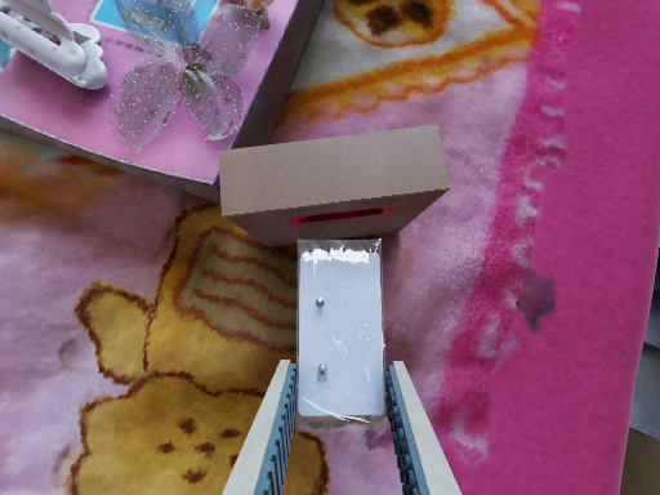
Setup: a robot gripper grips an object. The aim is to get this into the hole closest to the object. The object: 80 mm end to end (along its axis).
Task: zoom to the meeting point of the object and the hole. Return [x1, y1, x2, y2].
[160, 130, 510, 480]
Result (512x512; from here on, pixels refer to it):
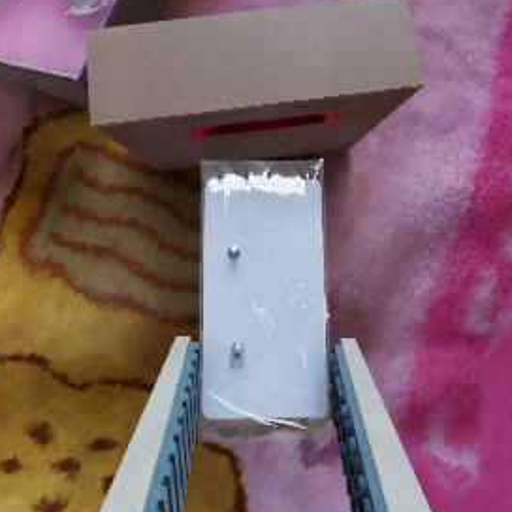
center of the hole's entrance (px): [264, 125]
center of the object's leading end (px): [262, 159]
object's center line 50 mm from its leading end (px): [263, 328]
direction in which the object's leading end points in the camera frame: [0.00, -0.99, 0.14]
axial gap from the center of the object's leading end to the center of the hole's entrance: 11.3 mm
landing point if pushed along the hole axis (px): [257, 124]

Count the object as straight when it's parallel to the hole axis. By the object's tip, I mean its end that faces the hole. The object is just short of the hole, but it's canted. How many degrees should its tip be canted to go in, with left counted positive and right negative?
+7°

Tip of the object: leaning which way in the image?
Right

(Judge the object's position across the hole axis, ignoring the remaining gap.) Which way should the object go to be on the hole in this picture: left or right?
right

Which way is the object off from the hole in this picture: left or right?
left

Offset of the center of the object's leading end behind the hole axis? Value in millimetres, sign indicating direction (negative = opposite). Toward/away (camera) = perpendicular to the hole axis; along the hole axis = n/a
-1.8
